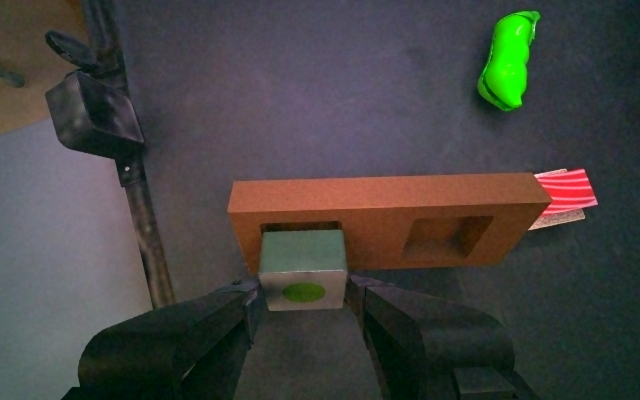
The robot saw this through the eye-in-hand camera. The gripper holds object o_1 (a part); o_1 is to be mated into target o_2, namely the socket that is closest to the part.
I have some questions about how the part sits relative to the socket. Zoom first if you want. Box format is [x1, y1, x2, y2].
[210, 170, 390, 350]
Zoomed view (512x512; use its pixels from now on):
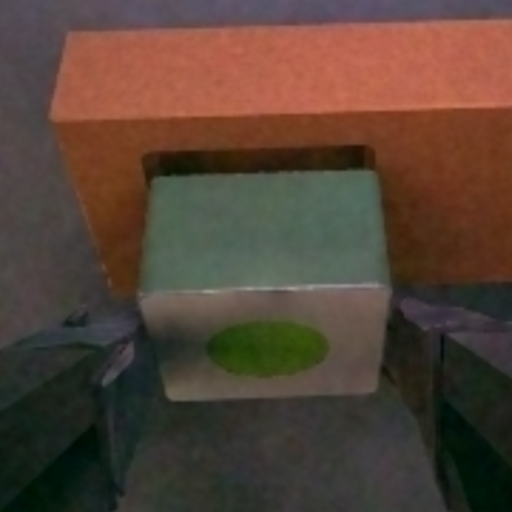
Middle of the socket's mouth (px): (263, 215)
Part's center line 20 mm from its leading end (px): (269, 341)
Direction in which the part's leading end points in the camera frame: [-0.04, -0.73, 0.68]
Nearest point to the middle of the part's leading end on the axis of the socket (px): (263, 230)
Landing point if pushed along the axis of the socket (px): (268, 220)
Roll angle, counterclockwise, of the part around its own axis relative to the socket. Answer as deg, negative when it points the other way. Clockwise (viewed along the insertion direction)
0
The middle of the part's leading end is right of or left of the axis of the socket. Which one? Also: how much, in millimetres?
Right, 1 mm
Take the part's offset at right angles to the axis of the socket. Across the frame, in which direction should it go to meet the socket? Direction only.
left
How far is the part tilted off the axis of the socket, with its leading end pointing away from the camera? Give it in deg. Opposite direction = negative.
+1
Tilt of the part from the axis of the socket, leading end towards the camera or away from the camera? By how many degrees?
Away, 1°
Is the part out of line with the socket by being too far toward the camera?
No
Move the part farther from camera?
No
